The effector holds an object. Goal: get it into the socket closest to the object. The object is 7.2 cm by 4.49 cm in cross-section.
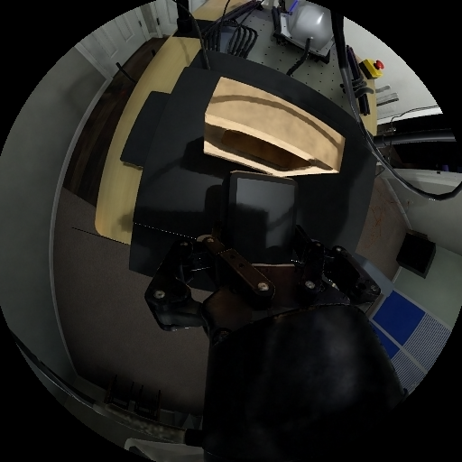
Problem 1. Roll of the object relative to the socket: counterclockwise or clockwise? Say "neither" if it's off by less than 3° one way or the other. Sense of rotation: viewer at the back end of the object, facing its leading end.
neither
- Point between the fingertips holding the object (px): (256, 229)
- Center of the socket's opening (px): (264, 151)
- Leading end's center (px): (259, 176)
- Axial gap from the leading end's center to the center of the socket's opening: 1.7 cm

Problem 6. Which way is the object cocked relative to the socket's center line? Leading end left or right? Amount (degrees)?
13° left

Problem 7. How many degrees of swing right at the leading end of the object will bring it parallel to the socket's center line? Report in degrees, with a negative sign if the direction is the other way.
13
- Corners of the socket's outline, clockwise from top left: (226, 126), (316, 165), (288, 169), (219, 144)

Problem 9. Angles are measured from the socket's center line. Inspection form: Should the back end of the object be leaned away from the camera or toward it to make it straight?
The back end should be leaned 3° away from the camera.

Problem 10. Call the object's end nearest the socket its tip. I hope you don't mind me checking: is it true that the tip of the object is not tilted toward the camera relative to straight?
Yes
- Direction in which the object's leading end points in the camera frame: [0.06, -0.99, -0.14]
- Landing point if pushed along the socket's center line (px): (264, 161)

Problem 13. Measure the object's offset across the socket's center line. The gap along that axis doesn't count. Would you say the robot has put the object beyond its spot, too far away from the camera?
Yes
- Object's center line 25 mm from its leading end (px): (258, 200)
